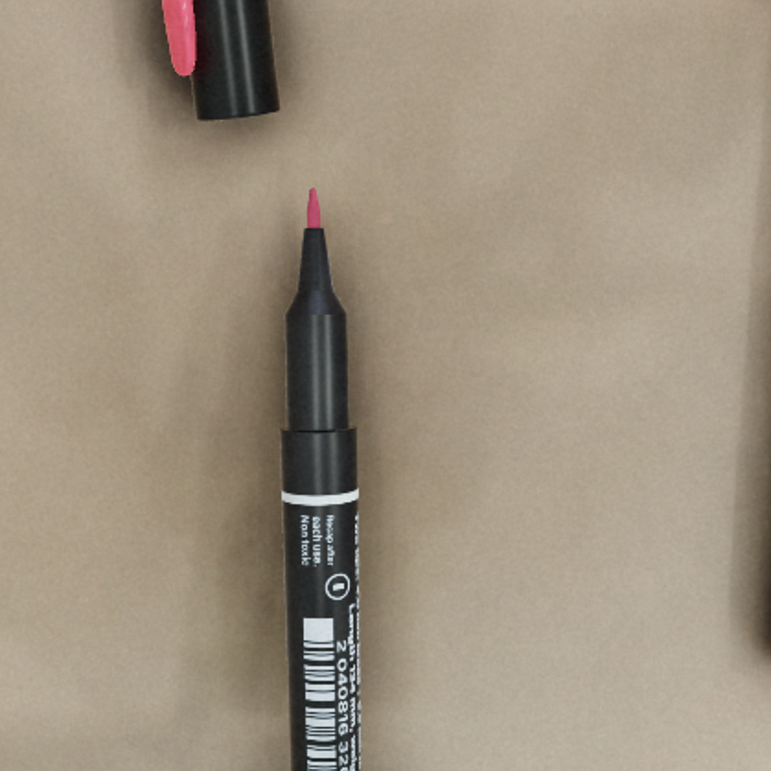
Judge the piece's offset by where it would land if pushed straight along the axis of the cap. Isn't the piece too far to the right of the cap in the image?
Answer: Yes

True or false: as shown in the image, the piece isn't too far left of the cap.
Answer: True

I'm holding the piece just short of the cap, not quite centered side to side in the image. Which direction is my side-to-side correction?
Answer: Leftward.

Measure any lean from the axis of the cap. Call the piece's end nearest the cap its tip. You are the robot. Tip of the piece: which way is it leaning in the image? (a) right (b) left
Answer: a

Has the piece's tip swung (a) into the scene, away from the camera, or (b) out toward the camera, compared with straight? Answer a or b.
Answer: a
